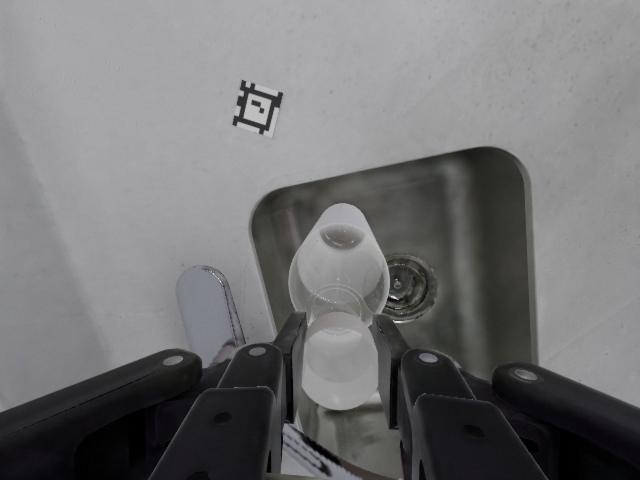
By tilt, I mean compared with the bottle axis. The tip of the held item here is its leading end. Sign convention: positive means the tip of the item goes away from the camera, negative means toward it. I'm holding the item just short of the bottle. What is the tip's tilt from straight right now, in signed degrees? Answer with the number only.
12
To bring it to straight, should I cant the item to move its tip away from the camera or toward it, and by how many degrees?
Tip toward the camera, 12°
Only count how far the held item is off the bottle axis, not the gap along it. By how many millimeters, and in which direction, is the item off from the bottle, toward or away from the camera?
3.0 mm toward the camera
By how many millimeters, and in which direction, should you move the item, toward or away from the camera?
3.0 mm away from the camera
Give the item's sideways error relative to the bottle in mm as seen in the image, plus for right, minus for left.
+2.1 mm
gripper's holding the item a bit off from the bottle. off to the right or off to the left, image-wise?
to the right
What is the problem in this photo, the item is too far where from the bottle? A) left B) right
B
